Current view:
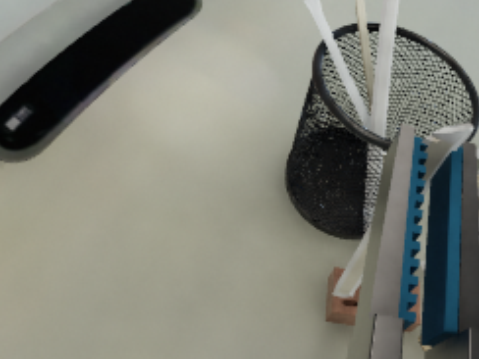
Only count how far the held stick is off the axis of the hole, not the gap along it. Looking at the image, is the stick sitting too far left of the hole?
Yes
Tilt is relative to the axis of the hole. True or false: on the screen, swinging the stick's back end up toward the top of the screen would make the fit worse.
False
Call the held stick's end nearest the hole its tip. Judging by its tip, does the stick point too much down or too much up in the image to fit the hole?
up
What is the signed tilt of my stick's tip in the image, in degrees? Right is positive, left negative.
4.2°
